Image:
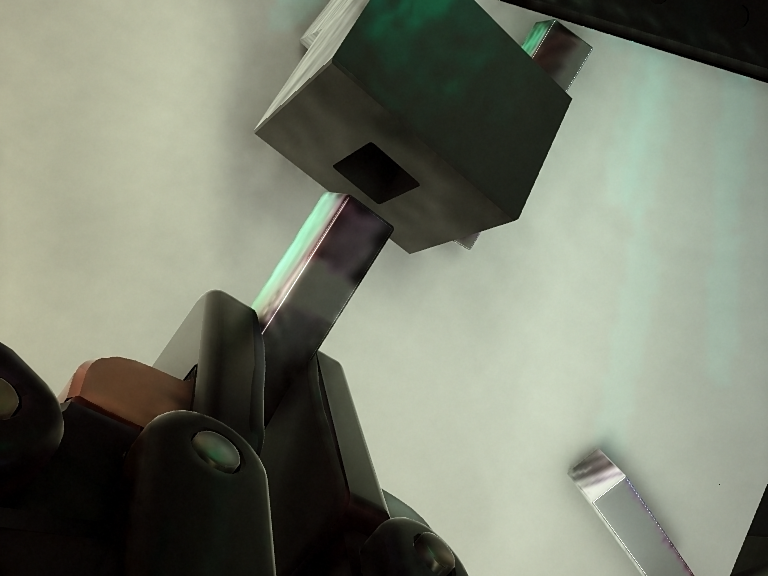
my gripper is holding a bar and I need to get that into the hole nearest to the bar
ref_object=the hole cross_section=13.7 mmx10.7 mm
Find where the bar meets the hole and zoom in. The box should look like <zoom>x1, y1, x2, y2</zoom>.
<zoom>260, 60, 630, 430</zoom>
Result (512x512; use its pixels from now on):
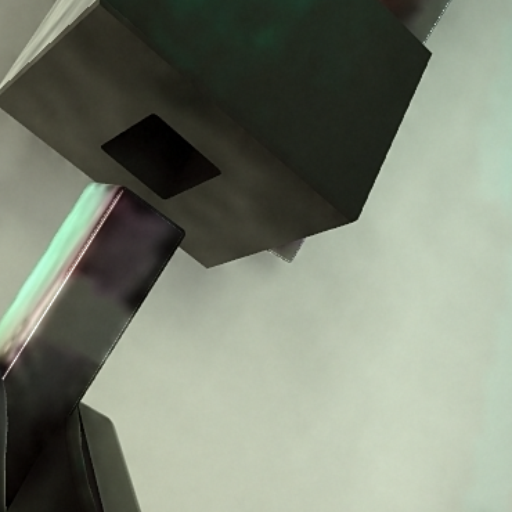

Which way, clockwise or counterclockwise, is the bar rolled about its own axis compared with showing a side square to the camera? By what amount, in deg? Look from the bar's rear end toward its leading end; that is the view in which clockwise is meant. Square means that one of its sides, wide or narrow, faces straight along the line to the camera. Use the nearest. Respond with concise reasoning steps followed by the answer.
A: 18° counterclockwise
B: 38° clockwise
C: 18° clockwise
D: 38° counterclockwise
Across its leading end, its midline runs from (105, 181) to (169, 228)
Square to the camera, that would run from (102, 182) to (172, 228)
So it's rolled about 18° clockwise
=> C

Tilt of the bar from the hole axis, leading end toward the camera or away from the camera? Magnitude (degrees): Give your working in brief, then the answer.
If it were straight, the bar would be seen about 63° from end-on
It's seen about 82° from end-on
Its rear end leans 82 - 63 = 19° away from the camera, so its leading end points toward the camera
=> toward, 19°

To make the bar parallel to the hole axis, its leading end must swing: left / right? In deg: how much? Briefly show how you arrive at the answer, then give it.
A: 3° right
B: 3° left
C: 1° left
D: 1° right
Leading end at (137, 205)
20 mm back along its center line: (38, 359)
If it were straight, that would be at (51, 358)
The difference has a component of 11.4 px left
At about 9.58 px/mm, that's 11.4 / 9.58 = 1.2 mm
Its rear end leans asin(1.2 / 20) = 3° that way, so its leading end points right
=> B

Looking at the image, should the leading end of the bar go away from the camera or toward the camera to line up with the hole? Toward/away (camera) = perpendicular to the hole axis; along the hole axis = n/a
away

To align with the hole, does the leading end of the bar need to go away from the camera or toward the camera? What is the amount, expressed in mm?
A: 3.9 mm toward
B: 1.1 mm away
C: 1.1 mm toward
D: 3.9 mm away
D

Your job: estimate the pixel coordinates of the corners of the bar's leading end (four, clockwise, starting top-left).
(88, 180), (123, 183), (190, 232), (150, 224)

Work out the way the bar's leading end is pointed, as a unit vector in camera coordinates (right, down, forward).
[0.54, -0.84, 0.07]

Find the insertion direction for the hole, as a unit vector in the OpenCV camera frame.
[0.42, -0.82, 0.38]

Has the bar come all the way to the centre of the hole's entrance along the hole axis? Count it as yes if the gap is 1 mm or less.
no

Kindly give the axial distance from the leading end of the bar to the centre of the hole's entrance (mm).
8.6 mm

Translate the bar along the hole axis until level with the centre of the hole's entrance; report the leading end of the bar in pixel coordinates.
(171, 146)

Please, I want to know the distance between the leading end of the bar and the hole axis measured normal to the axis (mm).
3.9 mm
